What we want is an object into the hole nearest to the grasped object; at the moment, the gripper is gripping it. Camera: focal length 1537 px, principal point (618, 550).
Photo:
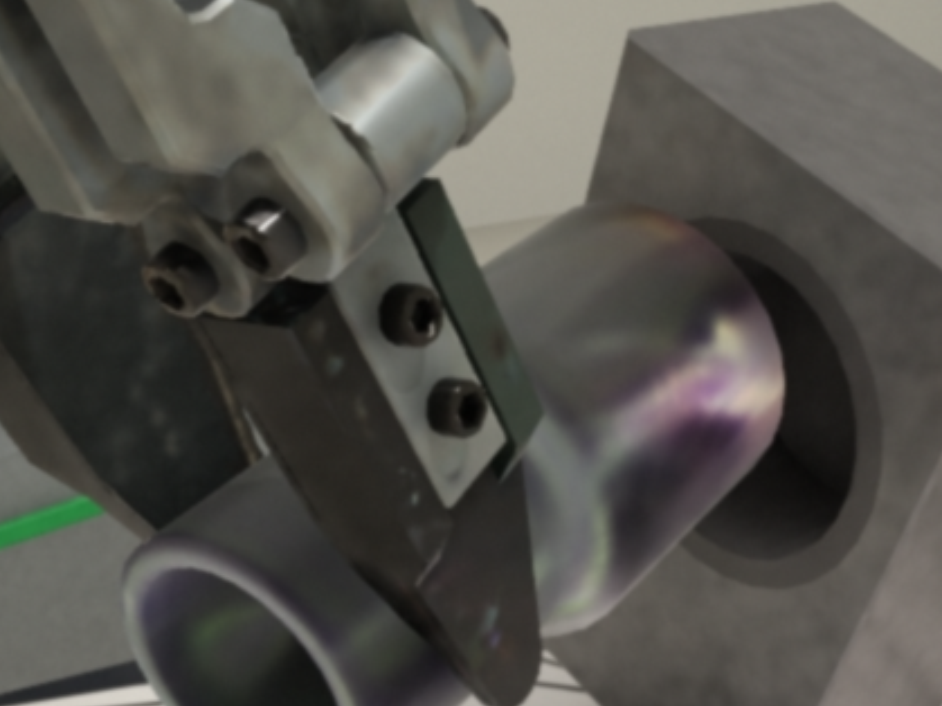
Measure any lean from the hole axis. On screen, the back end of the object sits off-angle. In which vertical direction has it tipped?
Down
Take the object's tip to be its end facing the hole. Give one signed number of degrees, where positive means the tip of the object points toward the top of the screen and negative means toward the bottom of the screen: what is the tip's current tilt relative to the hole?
15
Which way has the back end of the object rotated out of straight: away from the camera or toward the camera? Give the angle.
Toward the camera, 9°
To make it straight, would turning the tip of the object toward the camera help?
Yes
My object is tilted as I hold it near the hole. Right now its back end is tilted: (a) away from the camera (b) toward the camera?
b
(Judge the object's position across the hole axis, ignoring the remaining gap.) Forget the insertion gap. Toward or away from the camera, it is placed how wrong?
Too much toward the camera
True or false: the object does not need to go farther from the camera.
False
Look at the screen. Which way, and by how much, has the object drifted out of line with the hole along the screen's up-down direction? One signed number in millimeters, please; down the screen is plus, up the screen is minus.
-12 mm
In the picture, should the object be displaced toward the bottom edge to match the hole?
Yes
